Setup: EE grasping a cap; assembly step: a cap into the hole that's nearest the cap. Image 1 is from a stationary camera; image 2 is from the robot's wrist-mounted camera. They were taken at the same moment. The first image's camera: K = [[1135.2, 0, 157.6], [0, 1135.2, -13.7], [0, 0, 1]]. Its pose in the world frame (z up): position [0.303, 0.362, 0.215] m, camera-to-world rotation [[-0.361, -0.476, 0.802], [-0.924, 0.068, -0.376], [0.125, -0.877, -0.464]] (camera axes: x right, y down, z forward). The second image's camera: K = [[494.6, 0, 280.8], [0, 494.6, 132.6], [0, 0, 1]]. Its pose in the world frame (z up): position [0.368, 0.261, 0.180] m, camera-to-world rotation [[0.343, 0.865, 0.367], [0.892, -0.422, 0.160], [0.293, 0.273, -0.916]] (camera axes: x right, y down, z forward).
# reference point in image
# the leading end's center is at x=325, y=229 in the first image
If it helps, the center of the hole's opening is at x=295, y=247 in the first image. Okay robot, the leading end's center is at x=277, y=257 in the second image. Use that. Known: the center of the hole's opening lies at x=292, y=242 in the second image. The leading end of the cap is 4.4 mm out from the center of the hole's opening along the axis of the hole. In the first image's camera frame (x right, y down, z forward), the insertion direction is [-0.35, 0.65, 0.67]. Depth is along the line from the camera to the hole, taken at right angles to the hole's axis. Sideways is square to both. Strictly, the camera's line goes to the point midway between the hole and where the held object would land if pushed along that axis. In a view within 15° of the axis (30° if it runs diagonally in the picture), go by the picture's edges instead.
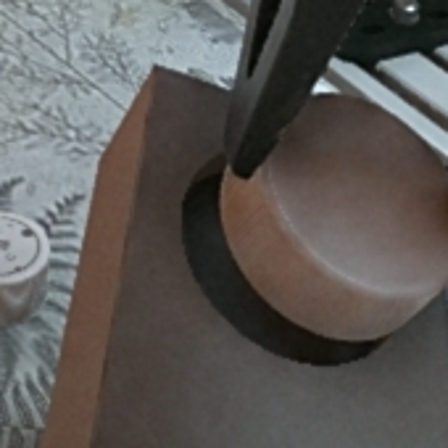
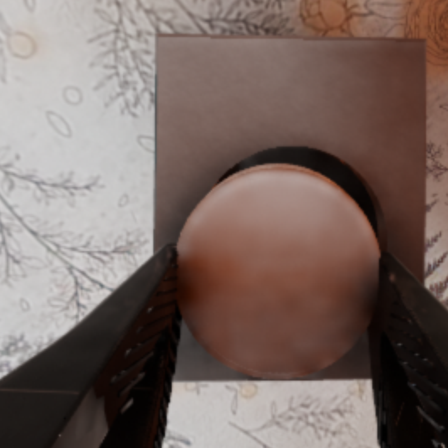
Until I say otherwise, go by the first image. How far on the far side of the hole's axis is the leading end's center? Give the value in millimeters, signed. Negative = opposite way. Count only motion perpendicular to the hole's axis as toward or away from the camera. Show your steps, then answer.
The first image: leading end at x=325, y=229, hole at x=295, y=247
The second image: leading end at x=277, y=257, hole at x=292, y=242
Let g be the gap along the axis, d the offset away from the first image's camera, and s the offset to the right in the first image
s ≈ 1.7 mm
In the first image it looks 5.8 mm out along the axis: 0.66 g + 0.75 d = 5.8
In the second image it looks -4.0 mm across the axis (right is positive): -0.76 d - 0.65 s = -4.0
Solving: g = 4.5 mm, d = 3.8 mm
Final answer: 3.8
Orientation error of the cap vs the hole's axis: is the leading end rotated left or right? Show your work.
Leading end at x=325, y=229
10 mm back along its center line: x=354, y=200
If it were straight, that would be at x=352, y=198
The difference has a component of 3.1 px right
At about 6.27 px/mm, that's 3.1 / 6.27 = 0.5 mm
Its rear end leans asin(0.5 / 10) = 3° that way, so its leading end points left
Final answer: Left
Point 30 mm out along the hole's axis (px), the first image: x=379, y=150
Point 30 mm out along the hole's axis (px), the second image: x=305, y=282
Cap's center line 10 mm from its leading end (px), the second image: x=277, y=268
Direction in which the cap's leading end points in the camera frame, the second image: [-0.02, 0.05, 1.00]
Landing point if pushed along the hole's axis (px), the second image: x=276, y=252
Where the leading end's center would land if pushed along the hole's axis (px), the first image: x=313, y=242
